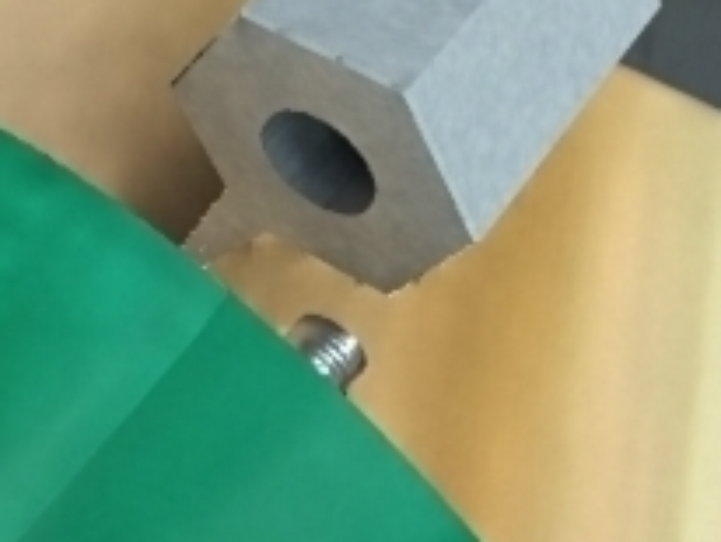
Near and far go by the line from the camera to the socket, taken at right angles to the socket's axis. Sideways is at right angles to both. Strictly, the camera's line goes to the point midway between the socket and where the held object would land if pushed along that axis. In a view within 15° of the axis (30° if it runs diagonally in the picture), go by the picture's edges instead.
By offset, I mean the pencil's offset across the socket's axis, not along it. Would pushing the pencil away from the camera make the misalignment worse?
Yes
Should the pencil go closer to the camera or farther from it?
Closer
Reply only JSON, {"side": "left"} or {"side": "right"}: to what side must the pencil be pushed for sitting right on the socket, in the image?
{"side": "left"}
